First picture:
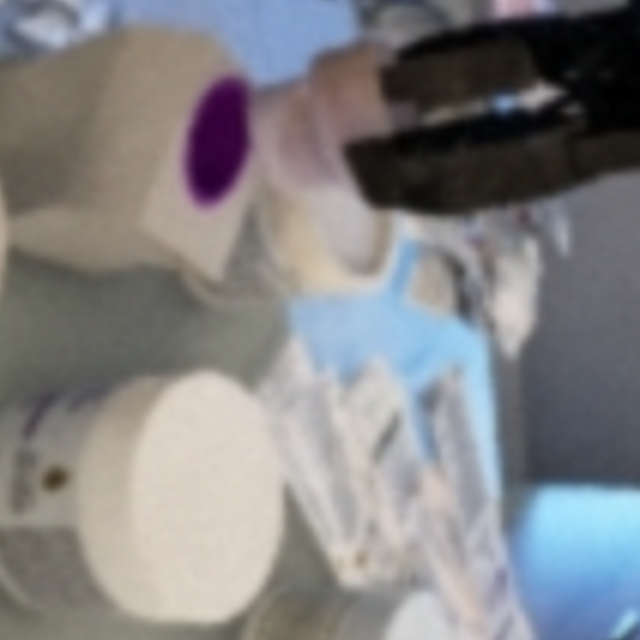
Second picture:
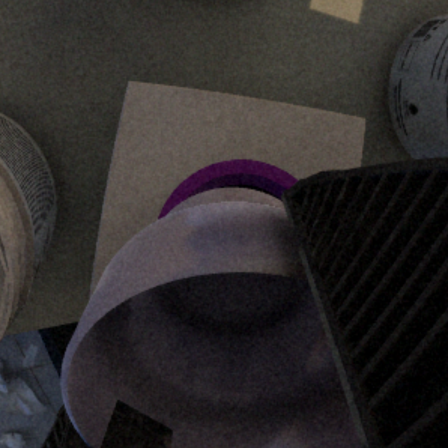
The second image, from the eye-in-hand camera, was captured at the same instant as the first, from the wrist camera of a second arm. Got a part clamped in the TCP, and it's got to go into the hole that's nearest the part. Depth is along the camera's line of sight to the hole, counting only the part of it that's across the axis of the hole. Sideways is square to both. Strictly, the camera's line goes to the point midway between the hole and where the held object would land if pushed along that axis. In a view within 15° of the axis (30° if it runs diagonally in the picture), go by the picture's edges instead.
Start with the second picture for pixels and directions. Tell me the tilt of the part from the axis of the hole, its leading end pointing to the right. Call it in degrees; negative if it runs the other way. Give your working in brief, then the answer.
Leading end at (231, 262)
50 mm back along its center line: (236, 394)
If it were straight, that would be at (232, 271)
The difference has a component of 4.0 px to the right
At about 5.7 px/mm, that's 4.0 / 5.7 = 0.7 mm
Its rear end leans asin(0.7 / 50) = 1° that way, so its leading end points to the left
So: -1

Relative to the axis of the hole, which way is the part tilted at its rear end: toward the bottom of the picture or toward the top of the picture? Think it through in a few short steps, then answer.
Leading end at (231, 262)
50 mm back along its center line: (236, 394)
If it were straight, that would be at (232, 271)
The difference has a component of 129.4 px toward the bottom of the picture
At about 5.54 px/mm, that's 129.4 / 5.54 = 23.4 mm
Its rear end leans asin(23.4 / 50) = 28° that way, so its leading end points toward the top of the picture
So: Down

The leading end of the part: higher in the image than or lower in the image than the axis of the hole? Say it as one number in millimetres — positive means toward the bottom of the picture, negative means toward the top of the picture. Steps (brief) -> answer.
Leading end at (231, 262), hole at (241, 247)
Gap along the axis ≈ 18.8 mm
Pushed straight in, it lands at (231, 261)
Its miss has a component of 14.0 px toward the bottom of the picture
Scale that way ≈ 3.13 px/mm
Offset = 14.0 / 3.13 = 4.5 mm
So: 4.5
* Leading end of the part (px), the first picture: (268, 143)
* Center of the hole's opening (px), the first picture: (220, 142)
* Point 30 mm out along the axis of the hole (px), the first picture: (287, 158)
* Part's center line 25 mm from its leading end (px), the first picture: (326, 129)
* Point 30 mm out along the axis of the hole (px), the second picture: (244, 246)
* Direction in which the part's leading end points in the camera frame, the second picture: [-0.07, -0.43, 0.90]
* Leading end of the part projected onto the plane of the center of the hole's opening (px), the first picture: (226, 134)

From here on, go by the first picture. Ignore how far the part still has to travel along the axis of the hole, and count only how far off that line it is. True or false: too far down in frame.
False

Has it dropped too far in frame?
No
